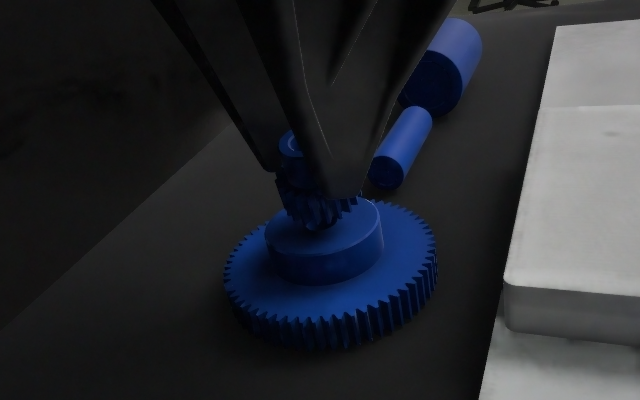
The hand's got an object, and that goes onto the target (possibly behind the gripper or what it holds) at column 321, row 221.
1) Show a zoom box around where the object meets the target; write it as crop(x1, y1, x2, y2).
crop(230, 130, 430, 330)
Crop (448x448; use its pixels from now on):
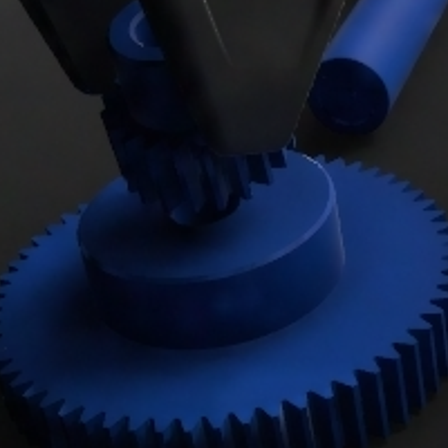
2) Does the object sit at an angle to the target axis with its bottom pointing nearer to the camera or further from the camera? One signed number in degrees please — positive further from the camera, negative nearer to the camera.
12
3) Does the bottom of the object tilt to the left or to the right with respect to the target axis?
right
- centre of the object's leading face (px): [207, 151]
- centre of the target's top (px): [204, 205]
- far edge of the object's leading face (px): [195, 99]
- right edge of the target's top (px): [332, 178]
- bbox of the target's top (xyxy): [76, 141, 333, 280]
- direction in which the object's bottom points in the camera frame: [0.22, 0.74, 0.64]
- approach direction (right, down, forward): [0.18, 0.87, 0.46]
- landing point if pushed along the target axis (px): [218, 201]
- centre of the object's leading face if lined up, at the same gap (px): [193, 155]
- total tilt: 13°
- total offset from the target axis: 2 mm
